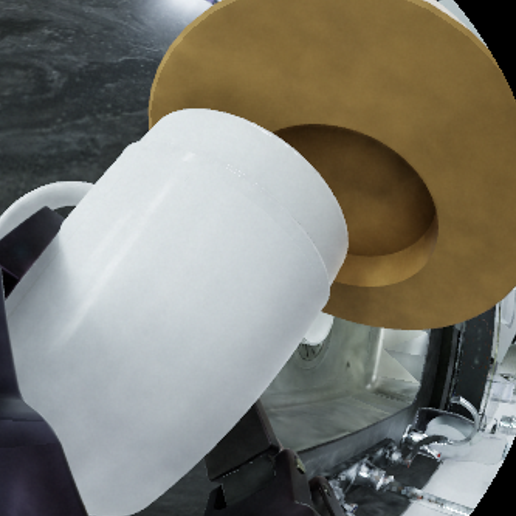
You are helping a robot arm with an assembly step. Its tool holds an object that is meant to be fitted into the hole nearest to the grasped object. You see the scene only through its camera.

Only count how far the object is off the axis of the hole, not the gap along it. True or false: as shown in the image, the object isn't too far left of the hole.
False
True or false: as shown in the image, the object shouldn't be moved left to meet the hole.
True
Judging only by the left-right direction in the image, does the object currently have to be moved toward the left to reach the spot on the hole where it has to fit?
No
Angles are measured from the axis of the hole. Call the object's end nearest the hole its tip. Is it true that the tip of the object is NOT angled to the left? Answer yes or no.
yes
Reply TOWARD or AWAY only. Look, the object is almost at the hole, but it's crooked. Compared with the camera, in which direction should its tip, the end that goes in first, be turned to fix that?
AWAY
